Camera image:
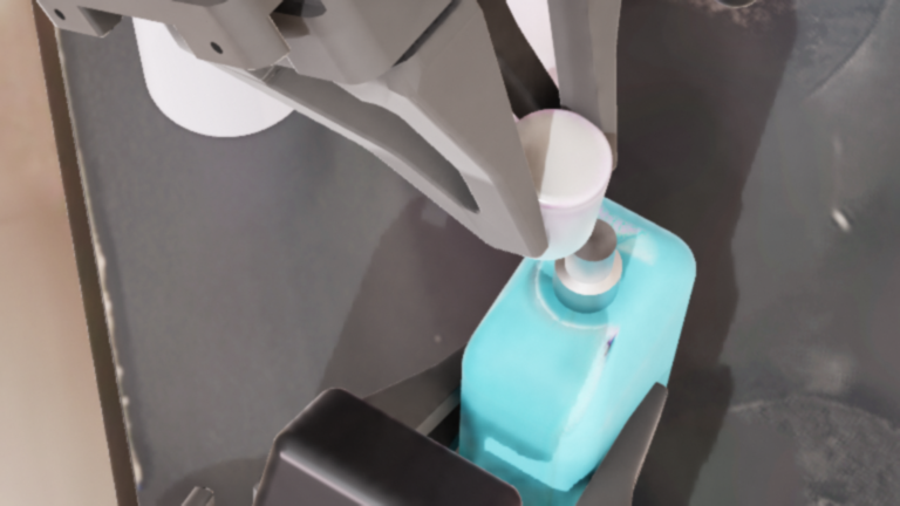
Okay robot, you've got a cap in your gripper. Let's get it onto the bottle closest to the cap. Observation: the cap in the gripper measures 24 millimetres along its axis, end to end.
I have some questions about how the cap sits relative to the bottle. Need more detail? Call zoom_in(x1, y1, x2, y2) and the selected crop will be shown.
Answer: zoom_in(450, 80, 680, 310)
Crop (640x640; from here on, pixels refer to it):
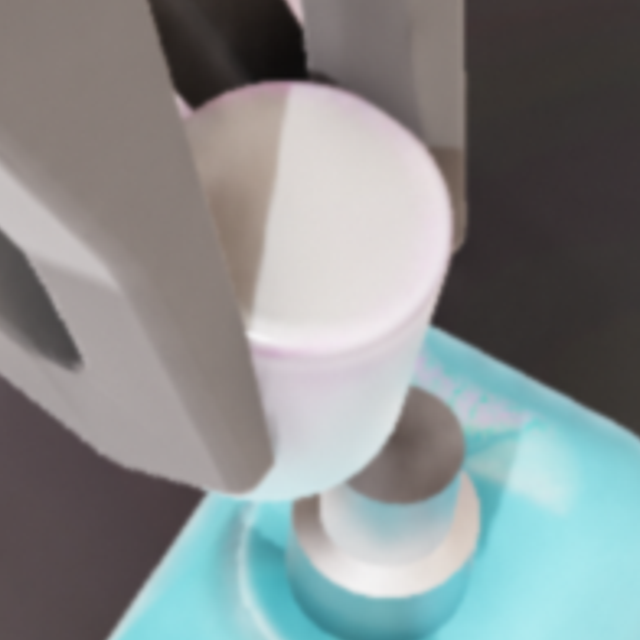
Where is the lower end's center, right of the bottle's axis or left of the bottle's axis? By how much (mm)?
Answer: left, 10.5 mm
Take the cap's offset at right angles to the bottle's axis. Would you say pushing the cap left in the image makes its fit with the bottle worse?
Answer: Yes
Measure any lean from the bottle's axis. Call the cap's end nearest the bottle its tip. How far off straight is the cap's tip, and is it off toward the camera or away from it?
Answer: 2°, away from the camera
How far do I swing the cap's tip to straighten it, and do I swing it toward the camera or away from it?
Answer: 2°, toward the camera
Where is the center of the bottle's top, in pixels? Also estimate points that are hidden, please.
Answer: [396, 443]
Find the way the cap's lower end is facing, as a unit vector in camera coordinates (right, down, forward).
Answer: [-0.08, 0.41, 0.91]
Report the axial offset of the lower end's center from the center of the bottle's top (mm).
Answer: 8.9 mm
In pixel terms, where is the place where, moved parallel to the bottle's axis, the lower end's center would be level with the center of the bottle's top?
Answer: [252, 423]
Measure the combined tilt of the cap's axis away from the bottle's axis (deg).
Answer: 5 degrees
